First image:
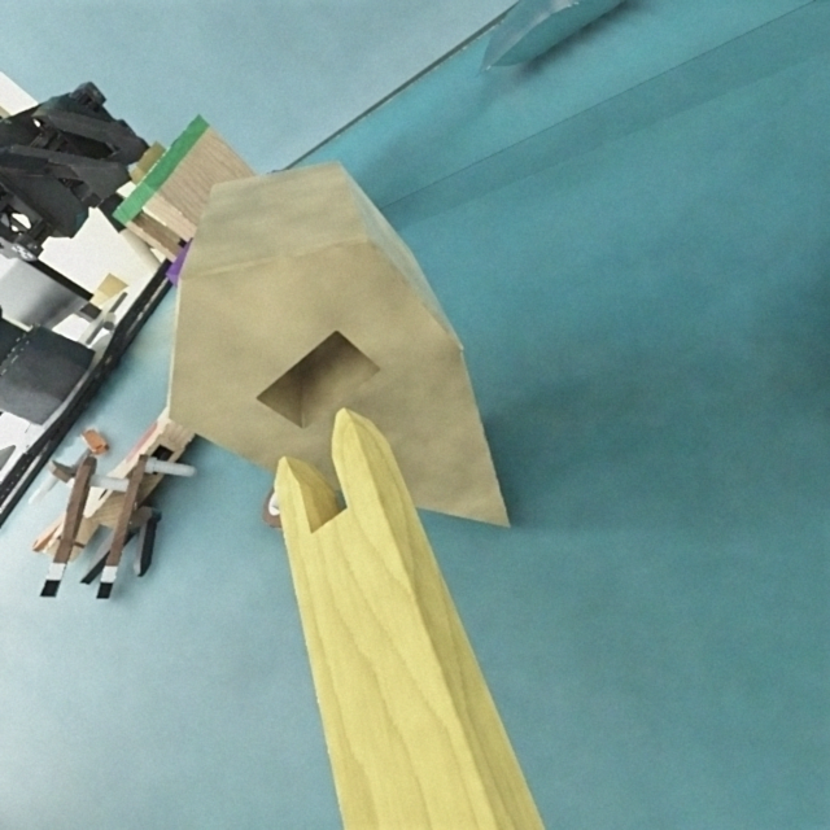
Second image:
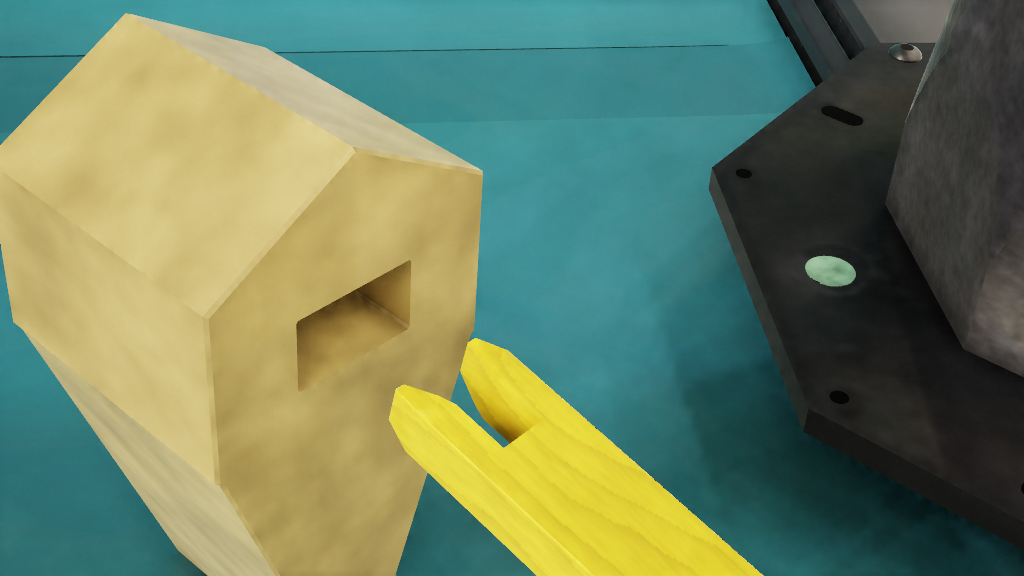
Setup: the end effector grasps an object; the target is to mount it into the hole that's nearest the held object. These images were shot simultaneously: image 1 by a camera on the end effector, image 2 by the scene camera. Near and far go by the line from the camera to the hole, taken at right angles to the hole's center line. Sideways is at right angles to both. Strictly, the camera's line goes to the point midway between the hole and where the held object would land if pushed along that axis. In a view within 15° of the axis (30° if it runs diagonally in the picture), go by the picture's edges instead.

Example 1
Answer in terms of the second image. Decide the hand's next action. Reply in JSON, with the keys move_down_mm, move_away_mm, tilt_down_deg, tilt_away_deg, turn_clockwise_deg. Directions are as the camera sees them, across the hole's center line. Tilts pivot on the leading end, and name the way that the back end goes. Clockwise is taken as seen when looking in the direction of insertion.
{"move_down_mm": 0.0, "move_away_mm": 0.1, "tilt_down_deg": -8, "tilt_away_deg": -10, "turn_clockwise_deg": 2}
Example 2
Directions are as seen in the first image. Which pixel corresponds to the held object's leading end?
(324, 439)
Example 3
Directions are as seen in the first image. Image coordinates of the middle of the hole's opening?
(318, 383)
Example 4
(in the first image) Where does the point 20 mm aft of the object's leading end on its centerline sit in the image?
(356, 547)
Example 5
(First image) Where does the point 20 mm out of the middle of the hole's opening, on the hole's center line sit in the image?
(326, 458)
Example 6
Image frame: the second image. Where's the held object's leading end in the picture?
(431, 377)
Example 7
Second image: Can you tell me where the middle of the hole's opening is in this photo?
(355, 325)
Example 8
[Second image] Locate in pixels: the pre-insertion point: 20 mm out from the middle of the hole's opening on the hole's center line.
(454, 392)
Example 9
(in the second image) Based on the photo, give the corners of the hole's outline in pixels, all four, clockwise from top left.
(296, 322), (411, 258), (409, 328), (298, 393)
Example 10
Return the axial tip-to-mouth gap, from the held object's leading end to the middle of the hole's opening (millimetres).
15.7
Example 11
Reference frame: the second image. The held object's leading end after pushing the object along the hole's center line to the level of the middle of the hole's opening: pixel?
(355, 325)
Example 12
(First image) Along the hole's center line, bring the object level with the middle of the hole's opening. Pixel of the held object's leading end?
(318, 383)
